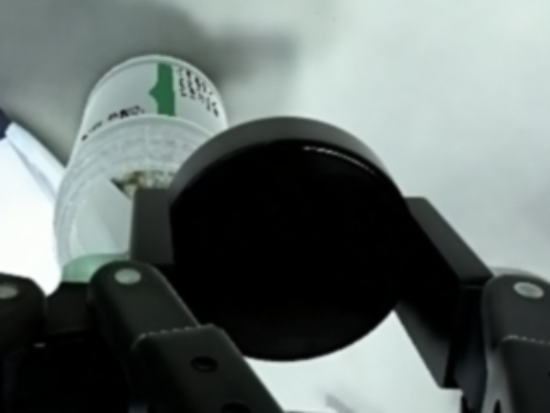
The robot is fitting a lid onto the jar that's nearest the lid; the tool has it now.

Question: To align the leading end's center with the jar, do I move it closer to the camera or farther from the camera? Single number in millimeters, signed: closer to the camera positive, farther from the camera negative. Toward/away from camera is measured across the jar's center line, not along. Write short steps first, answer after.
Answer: Leading end at [278, 227], jar at [151, 249]
Gap along the axis ≈ 6.5 mm
Pushed straight on, it lands at [273, 215]
Its miss has a component of 15.7 px closer to the camera
Scale that way ≈ 4.18 px/mm
Offset = 15.7 / 4.18 = 3.8 mm
So: -3.8
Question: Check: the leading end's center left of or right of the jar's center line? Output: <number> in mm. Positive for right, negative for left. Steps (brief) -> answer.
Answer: Leading end at [278, 227], jar at [151, 249]
Gap along the axis ≈ 6.5 mm
Pushed straight on, it lands at [273, 215]
Its miss has a component of 125.8 px right
Scale that way ≈ 4.58 px/mm
Offset = 125.8 / 4.58 = 27.5 mm
So: 27.5
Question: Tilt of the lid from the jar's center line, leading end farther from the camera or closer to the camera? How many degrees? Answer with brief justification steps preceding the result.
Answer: If it were straight, the lid would be seen about 25° from end-on
It's seen about 29° from end-on
Its back end leans 29 - 25 = 4° farther from the camera, so its leading end points closer to the camera
So: Closer, 4°
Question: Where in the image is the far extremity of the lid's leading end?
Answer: [290, 327]
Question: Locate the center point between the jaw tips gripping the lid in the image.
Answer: [272, 230]
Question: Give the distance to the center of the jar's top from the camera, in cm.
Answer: 17.6 cm
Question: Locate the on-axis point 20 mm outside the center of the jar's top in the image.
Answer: [150, 292]
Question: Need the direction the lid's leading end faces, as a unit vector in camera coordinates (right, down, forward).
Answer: [0.06, -0.38, 0.92]
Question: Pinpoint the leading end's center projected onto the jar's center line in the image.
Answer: [151, 262]
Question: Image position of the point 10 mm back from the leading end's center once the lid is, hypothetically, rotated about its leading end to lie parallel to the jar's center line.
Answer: [285, 248]
